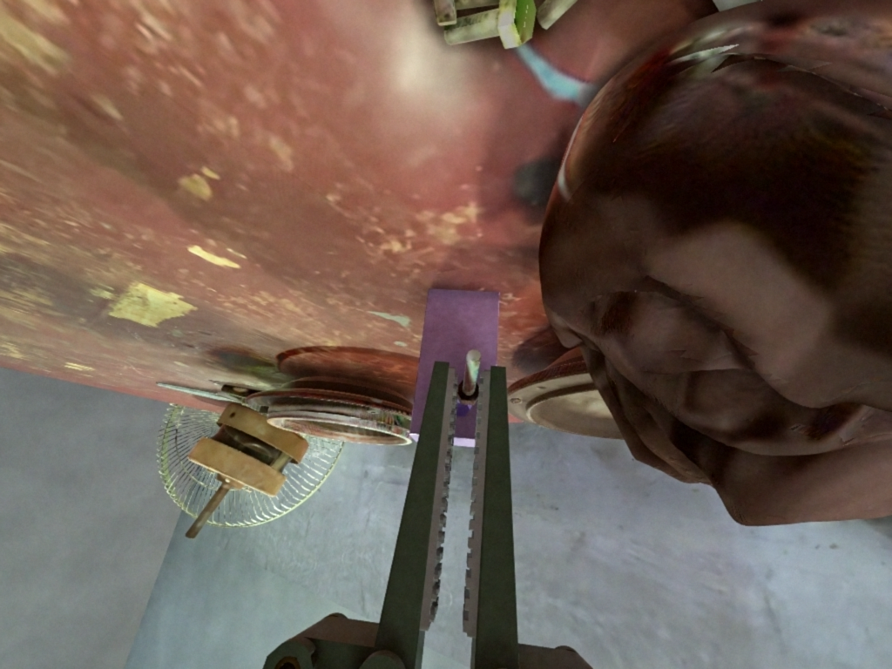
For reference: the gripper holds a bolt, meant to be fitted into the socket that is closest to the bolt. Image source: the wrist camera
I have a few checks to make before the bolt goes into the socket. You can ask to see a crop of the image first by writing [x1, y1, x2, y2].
[420, 330, 540, 450]
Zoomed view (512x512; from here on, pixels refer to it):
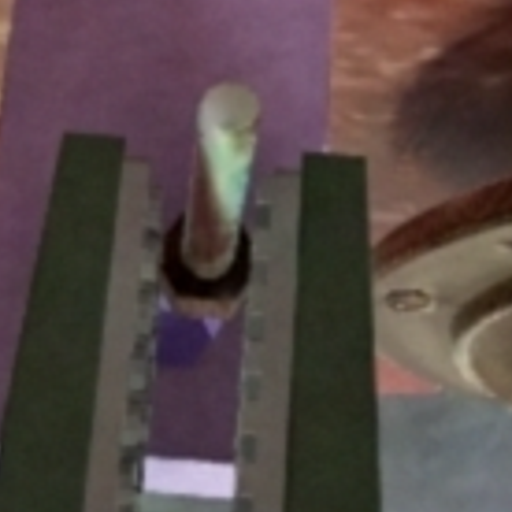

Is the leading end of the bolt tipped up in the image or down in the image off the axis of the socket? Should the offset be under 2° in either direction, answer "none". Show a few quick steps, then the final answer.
Leading end at x=204, y=275
20 mm back along its center line: x=214, y=155
If it were straight, that would be at x=203, y=203
The difference has a component of 48.7 px up in the image
At about 13.36 px/mm, that's 48.7 / 13.36 = 3.6 mm
Its back end leans asin(3.6 / 20) = 10° that way, so its leading end points down in the image
Answer: down

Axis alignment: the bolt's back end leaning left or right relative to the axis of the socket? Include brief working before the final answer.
Leading end at x=204, y=275
20 mm back along its center line: x=214, y=155
If it were straight, that would be at x=203, y=203
The difference has a component of 12.7 px right
At about 14.01 px/mm, that's 12.7 / 14.01 = 0.9 mm
Its back end leans asin(0.9 / 20) = 3° that way, so its leading end points left
Answer: right

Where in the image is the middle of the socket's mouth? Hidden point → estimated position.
x=169, y=320

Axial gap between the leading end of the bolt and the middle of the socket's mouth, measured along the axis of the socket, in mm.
Unclear from nearly end-on: about 12 to 28 mm. A side view would settle it.

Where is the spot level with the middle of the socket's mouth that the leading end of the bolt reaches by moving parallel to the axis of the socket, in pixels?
x=206, y=342
